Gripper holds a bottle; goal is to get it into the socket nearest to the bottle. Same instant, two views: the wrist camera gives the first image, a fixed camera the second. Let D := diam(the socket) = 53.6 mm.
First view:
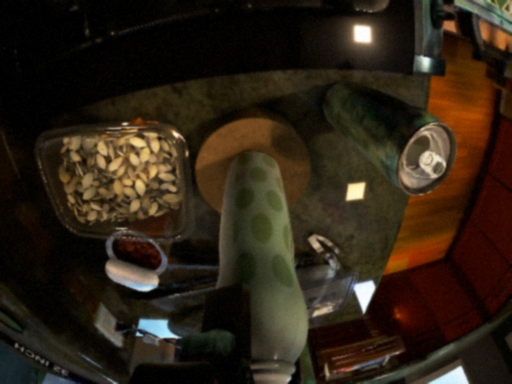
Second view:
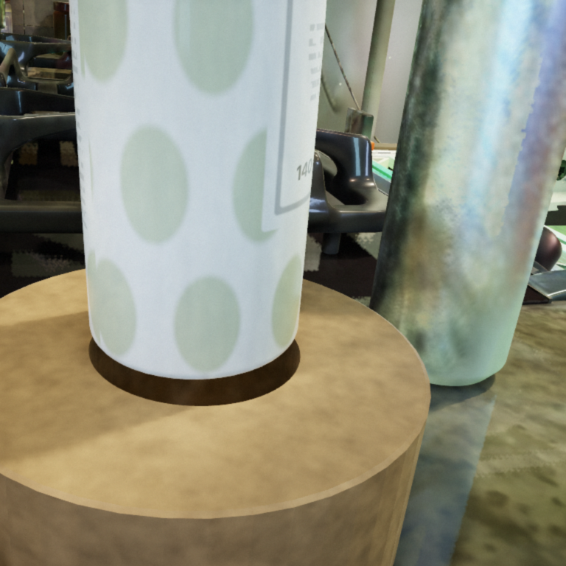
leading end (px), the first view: (253, 174)
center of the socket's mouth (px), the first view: (253, 175)
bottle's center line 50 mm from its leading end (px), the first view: (254, 204)
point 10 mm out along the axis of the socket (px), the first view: (254, 179)
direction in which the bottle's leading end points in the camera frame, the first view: [-0.02, -0.56, 0.83]
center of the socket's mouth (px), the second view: (197, 345)
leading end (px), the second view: (196, 325)
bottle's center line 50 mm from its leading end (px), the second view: (198, 133)
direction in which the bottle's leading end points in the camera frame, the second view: [-0.07, 0.90, 0.44]
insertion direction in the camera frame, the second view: [-0.10, 0.91, 0.40]
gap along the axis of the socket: 4.1 mm
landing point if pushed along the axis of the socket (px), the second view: (195, 339)
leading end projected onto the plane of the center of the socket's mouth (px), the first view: (253, 172)
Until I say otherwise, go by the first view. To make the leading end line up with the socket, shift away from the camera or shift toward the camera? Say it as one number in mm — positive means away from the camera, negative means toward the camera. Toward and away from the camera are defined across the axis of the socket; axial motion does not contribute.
3.2
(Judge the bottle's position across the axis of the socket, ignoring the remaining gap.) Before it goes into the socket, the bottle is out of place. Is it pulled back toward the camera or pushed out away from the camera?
Pulled back
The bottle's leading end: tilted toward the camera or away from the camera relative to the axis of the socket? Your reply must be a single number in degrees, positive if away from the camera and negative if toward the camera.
-2
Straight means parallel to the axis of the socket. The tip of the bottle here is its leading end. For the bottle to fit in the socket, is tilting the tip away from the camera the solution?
Yes
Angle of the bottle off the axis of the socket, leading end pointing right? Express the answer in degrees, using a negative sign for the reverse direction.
3
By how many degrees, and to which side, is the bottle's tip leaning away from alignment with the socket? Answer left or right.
3 degrees, right
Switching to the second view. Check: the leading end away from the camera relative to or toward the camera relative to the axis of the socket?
away
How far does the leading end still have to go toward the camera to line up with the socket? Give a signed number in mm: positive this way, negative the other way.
3.1
